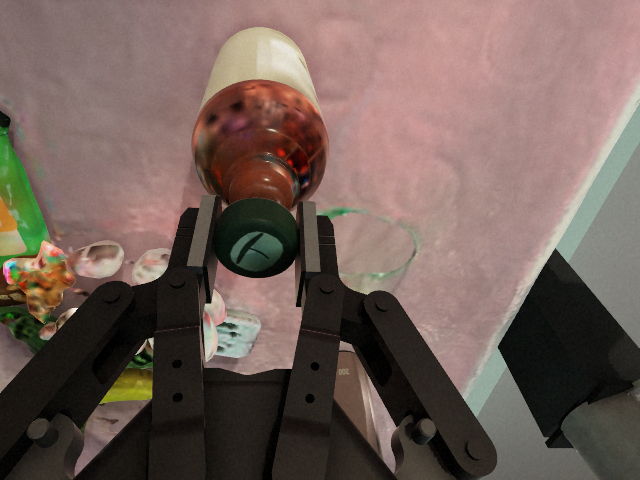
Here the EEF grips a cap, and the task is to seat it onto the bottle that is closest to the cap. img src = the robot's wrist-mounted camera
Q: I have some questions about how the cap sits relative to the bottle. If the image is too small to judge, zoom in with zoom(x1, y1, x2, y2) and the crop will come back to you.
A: zoom(200, 150, 330, 280)
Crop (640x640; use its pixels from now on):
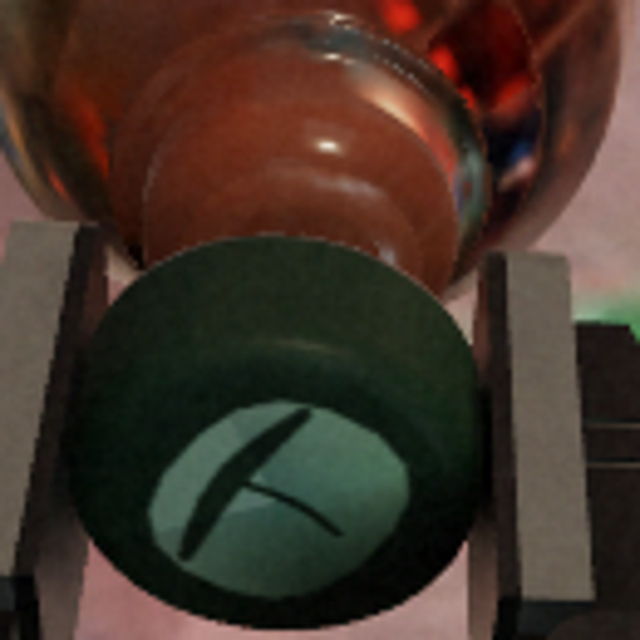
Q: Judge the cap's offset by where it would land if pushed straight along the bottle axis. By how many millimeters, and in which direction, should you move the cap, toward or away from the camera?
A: 5.1 mm toward the camera
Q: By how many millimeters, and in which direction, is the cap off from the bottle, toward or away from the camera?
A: 5.1 mm away from the camera
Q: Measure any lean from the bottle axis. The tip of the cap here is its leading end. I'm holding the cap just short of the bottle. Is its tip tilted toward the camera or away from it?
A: Toward the camera.
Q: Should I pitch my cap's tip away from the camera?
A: Yes.
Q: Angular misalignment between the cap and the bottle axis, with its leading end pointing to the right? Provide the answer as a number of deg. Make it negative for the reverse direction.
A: +0.5
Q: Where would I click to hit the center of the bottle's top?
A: (298, 278)
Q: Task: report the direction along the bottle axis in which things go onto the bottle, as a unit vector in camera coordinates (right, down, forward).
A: [-0.09, -0.60, 0.79]
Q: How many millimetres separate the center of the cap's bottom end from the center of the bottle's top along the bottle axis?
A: 6.8 mm
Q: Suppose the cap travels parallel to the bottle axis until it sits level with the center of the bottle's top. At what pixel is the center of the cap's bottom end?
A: (290, 330)
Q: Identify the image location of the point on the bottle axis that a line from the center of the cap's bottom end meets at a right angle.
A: (296, 325)
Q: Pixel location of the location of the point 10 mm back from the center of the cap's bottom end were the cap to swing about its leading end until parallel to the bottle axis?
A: (285, 454)
